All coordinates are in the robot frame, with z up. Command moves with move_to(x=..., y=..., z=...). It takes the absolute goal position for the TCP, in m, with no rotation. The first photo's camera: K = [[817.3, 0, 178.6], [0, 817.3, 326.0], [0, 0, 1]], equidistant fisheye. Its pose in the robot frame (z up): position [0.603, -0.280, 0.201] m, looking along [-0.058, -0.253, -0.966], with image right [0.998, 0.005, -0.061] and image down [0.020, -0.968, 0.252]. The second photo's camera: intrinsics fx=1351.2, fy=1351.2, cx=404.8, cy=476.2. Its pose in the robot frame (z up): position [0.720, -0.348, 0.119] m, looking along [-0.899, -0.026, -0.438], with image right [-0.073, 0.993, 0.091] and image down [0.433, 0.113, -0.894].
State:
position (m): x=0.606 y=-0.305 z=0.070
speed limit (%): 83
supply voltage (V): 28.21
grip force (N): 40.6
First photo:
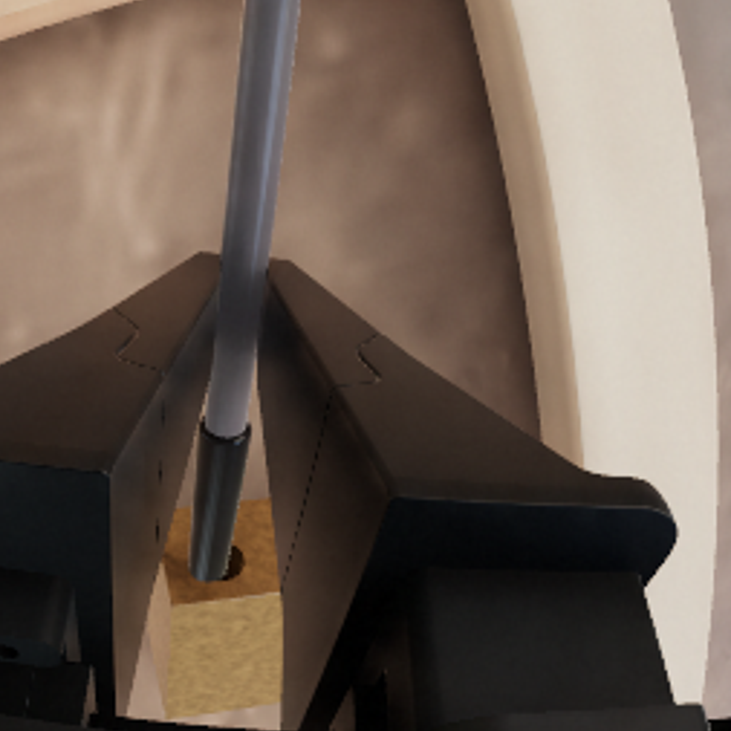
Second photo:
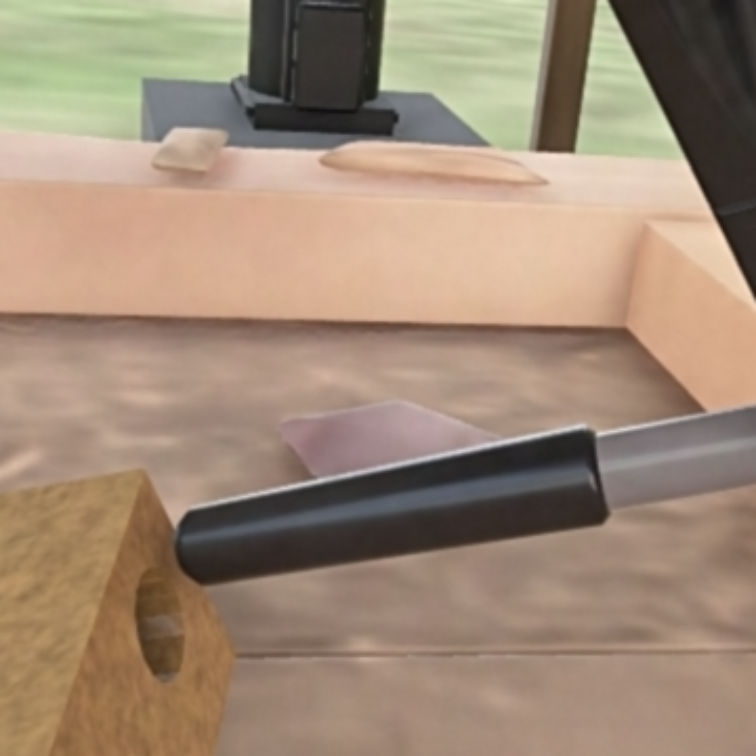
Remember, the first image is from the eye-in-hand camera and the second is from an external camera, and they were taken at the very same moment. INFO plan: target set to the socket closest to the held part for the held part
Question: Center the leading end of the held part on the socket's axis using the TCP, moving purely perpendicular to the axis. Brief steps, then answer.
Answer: Now at x=0.606 y=-0.305 z=0.070
Move by x=0.003 y=0.002 z=-0.006
x: 0.606 + 0.003 = 0.609
y: -0.305 + 0.002 = -0.303
z: 0.070 - 0.006 = 0.064
Answer: move_to(x=0.609, y=-0.303, z=0.064)
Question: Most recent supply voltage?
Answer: 28.21 V
